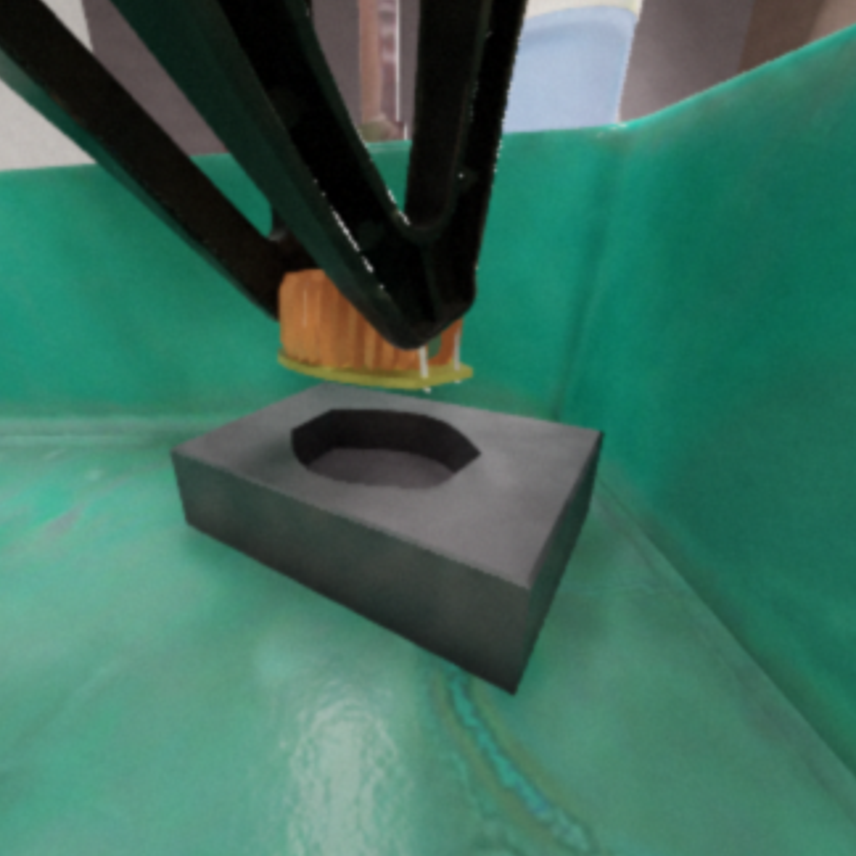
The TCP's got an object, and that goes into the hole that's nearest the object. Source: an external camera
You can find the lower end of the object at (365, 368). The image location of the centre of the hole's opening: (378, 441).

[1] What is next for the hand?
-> Swing the object's rear end 5° to the left and 5° nearer to the camera, pivoting on its bottom. Shift the object 0.2 cm to the right and 0.2 cm nearer to the camera. Then slide it straight in.
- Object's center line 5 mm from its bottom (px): (367, 339)
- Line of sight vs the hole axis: 65°
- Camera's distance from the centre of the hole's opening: 8.2 cm
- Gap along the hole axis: 1.3 cm
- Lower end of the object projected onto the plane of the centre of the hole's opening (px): (367, 436)
